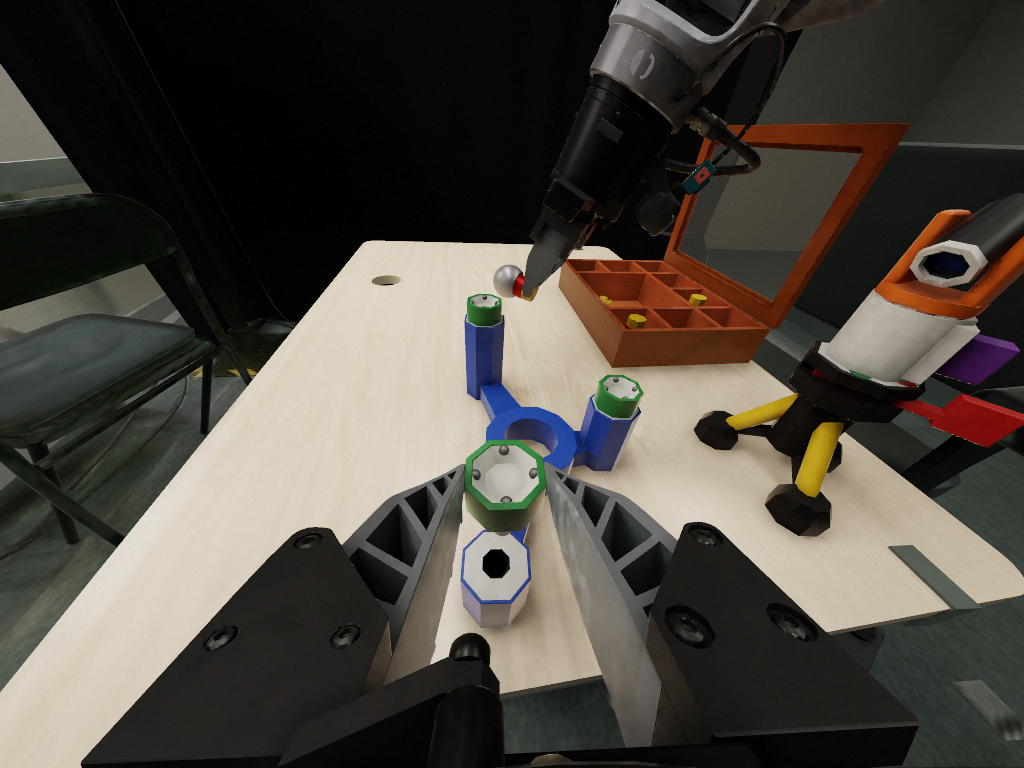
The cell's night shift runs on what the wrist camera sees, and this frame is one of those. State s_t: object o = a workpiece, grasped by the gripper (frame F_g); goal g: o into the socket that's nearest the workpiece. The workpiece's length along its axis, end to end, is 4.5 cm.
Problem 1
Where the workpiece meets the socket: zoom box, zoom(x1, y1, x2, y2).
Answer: zoom(380, 450, 550, 620)
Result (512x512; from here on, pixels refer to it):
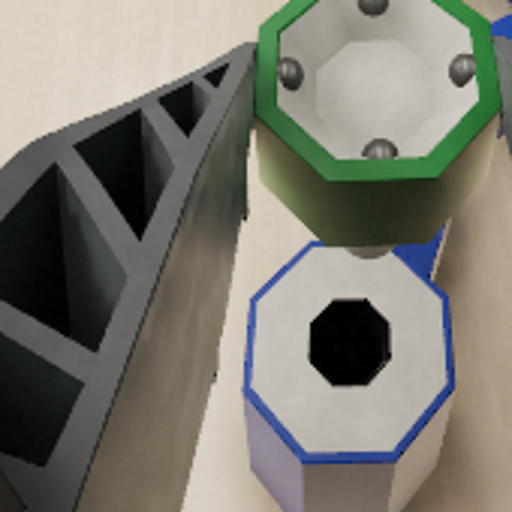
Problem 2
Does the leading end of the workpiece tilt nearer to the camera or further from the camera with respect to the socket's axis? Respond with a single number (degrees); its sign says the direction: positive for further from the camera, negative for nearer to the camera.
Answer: 2.4
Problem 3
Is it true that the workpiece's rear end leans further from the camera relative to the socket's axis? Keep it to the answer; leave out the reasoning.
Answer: No
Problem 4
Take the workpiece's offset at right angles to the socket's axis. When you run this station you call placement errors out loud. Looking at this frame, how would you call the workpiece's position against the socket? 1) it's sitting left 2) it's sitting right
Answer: 2
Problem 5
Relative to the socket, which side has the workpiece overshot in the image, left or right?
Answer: Right
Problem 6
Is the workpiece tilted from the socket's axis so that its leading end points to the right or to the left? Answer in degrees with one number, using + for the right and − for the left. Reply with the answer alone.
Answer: 0.9
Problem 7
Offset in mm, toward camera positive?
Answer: -3.8 mm
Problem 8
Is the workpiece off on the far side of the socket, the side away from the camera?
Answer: Yes
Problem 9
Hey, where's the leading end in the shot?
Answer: (368, 228)
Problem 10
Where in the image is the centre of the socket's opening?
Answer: (349, 341)
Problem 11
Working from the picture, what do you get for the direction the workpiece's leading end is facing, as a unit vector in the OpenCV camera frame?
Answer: [-0.04, 0.75, 0.66]
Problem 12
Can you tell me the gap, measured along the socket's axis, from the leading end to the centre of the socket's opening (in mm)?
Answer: 32.7
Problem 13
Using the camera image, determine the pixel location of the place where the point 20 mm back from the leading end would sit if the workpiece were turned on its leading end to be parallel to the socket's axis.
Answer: (374, 159)
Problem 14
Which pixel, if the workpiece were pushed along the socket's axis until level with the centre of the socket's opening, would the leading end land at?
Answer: (360, 319)
